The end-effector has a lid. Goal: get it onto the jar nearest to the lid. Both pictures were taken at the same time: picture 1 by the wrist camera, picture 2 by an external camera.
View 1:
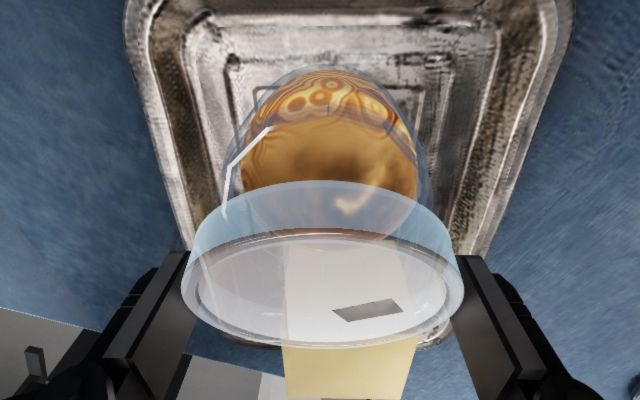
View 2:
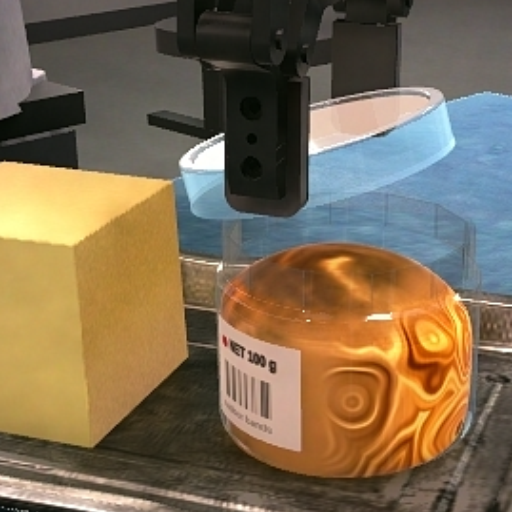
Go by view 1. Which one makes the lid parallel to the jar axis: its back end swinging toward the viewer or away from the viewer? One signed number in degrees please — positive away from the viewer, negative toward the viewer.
-15
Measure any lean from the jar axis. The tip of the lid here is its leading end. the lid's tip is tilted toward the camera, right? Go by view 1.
yes
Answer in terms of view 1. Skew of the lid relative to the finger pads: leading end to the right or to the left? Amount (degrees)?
left, 1°
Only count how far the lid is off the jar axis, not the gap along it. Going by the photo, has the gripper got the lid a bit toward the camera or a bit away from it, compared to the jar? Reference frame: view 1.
A bit away from the camera, 9.1 mm.
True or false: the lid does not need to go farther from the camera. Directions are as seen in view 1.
True
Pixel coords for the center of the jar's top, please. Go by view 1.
(324, 215)
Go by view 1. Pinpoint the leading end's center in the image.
(322, 267)
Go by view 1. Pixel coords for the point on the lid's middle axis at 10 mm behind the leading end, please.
(321, 295)
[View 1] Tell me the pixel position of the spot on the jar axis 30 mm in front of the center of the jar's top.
(322, 277)
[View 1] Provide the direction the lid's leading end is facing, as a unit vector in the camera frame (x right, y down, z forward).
[0.01, -0.75, 0.66]
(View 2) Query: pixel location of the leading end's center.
(322, 172)
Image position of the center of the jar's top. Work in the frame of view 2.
(349, 228)
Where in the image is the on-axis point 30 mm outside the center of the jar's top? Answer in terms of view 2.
(349, 134)
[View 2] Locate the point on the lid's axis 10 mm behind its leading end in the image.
(313, 141)
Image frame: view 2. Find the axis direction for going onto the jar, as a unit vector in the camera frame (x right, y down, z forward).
[0.00, 0.93, 0.37]
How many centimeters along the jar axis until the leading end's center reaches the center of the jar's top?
1.72 cm
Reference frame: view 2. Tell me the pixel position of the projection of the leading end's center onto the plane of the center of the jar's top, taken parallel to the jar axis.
(322, 225)
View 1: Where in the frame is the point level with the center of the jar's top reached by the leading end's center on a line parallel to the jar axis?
(323, 234)
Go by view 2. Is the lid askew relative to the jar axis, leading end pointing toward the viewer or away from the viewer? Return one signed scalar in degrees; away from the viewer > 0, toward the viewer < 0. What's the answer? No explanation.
-4
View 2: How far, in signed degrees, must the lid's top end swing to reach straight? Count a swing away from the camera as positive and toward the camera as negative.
-4°
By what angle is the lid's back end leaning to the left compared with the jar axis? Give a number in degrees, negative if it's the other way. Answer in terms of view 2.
+14
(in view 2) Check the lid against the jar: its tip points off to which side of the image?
Right
